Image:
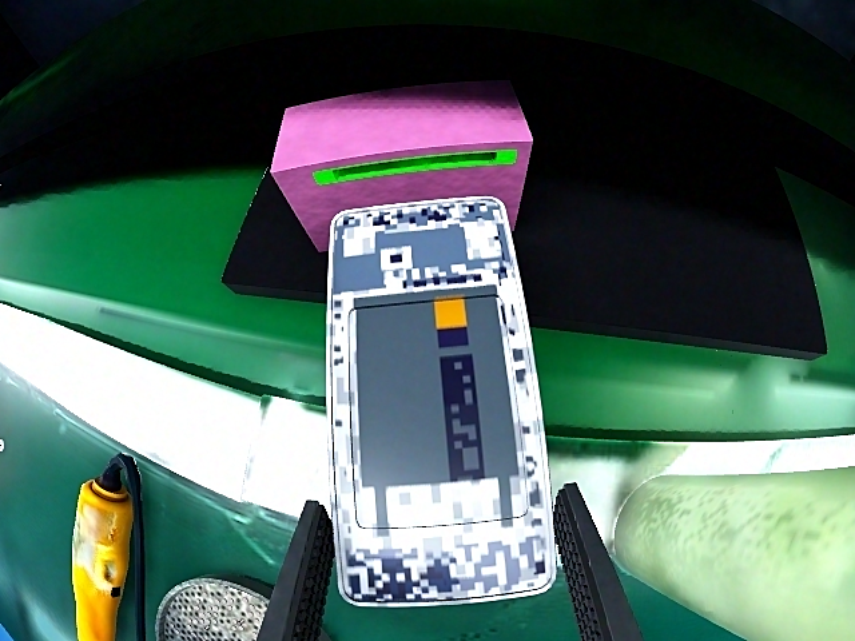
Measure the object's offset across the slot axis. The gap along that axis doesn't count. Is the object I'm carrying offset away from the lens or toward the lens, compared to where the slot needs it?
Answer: It's offset away from the lens.
